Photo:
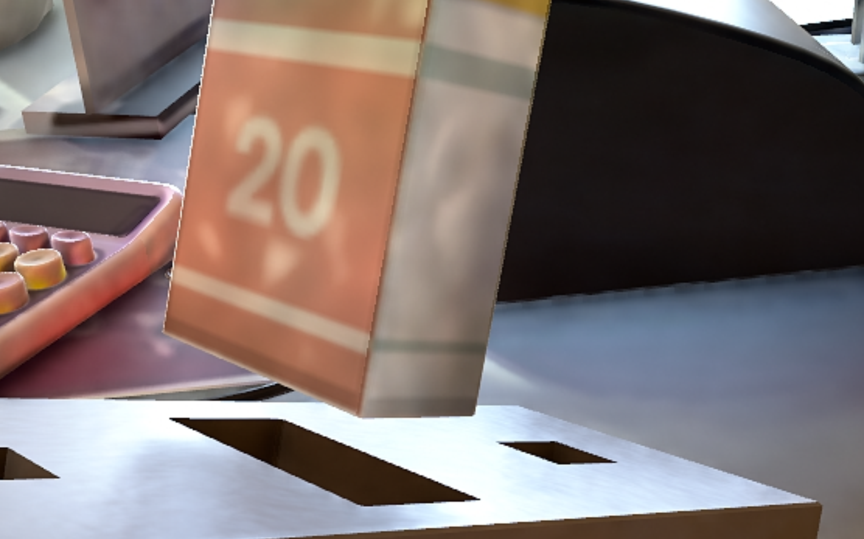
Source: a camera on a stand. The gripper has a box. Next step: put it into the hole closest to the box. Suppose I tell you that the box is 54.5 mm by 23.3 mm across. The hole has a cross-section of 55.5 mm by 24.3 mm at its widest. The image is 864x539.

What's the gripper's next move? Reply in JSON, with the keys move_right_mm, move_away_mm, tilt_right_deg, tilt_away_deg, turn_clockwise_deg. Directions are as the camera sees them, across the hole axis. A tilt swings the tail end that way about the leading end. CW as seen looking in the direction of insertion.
{"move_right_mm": 3.1, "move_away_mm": 2.5, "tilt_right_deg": -1, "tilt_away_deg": 2, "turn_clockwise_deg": 2}
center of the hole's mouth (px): (316, 456)
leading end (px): (310, 372)
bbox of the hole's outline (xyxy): [166, 417, 484, 506]
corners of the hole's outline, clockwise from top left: (166, 417), (281, 418), (484, 500), (362, 506)
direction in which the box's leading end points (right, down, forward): [-0.18, 0.98, 0.13]
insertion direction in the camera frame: [-0.16, 0.98, 0.09]
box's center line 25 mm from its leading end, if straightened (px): (333, 219)
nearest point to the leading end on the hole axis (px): (329, 373)
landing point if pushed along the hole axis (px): (297, 457)
